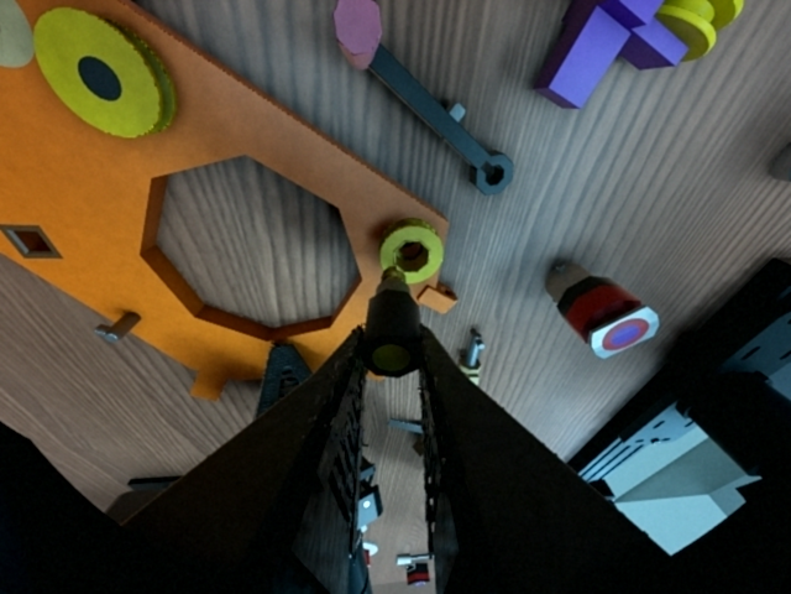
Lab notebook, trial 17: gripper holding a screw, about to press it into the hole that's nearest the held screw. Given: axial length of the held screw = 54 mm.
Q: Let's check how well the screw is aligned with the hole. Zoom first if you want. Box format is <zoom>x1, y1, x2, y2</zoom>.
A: <zoom>320, 210, 460, 350</zoom>
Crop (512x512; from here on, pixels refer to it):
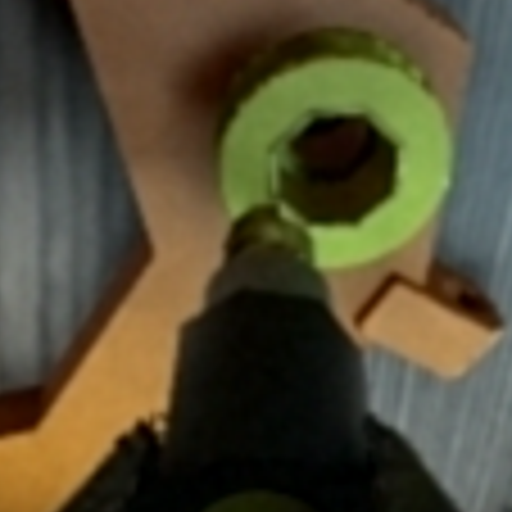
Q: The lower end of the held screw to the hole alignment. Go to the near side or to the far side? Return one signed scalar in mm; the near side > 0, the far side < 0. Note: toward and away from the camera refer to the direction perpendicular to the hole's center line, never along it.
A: 0.5
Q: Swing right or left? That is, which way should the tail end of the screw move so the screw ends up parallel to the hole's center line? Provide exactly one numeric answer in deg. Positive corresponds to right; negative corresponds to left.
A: 6
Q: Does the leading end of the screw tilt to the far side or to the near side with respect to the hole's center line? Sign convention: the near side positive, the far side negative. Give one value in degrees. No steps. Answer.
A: -2
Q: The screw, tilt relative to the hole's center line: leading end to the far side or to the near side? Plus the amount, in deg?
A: 2° to the far side
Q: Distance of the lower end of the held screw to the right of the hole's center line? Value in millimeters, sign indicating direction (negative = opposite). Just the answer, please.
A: -11.0
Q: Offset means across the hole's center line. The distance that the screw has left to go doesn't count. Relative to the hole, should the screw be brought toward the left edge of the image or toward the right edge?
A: It should be brought toward the right edge.
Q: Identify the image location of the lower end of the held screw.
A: [269, 237]
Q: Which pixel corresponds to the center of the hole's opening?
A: [336, 171]
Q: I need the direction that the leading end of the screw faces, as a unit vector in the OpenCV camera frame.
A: [0.01, -0.58, 0.81]
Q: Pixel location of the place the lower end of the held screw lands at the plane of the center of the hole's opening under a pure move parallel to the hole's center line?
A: [262, 192]
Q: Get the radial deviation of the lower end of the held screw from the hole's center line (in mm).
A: 11.0
